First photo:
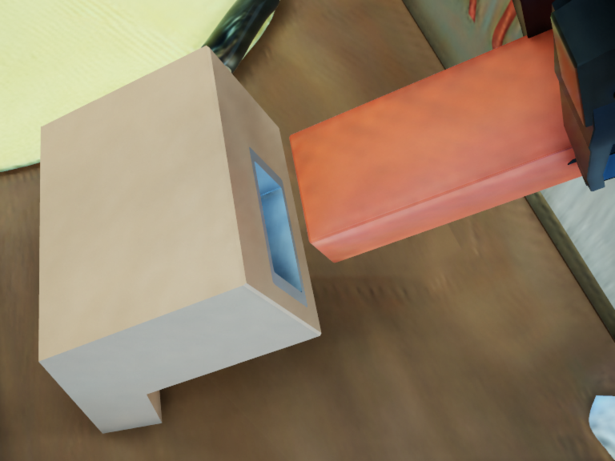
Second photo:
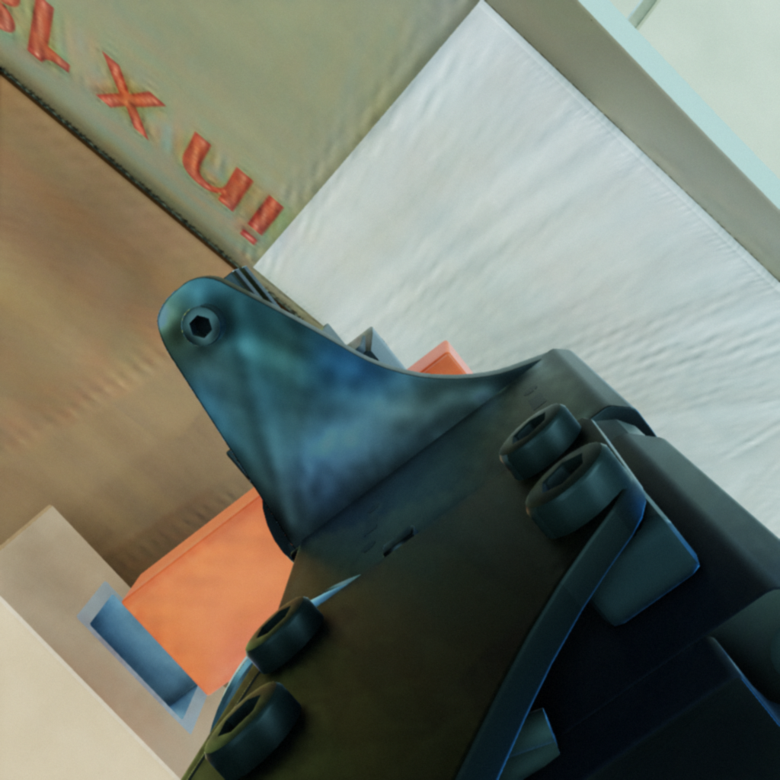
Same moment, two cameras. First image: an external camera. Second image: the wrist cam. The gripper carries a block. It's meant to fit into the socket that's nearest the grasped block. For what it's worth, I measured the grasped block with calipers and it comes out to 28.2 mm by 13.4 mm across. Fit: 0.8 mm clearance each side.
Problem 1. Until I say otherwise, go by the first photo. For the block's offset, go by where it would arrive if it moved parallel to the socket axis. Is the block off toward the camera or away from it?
toward
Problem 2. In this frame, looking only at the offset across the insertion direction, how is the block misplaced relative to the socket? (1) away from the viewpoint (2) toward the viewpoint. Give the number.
2
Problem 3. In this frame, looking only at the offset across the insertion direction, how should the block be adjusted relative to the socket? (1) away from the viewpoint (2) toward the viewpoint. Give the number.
1
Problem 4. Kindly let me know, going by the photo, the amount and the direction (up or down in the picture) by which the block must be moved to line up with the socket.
Down, 3 mm
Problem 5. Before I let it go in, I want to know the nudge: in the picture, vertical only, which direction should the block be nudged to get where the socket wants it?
Down
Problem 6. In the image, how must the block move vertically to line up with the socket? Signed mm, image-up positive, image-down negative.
-3 mm
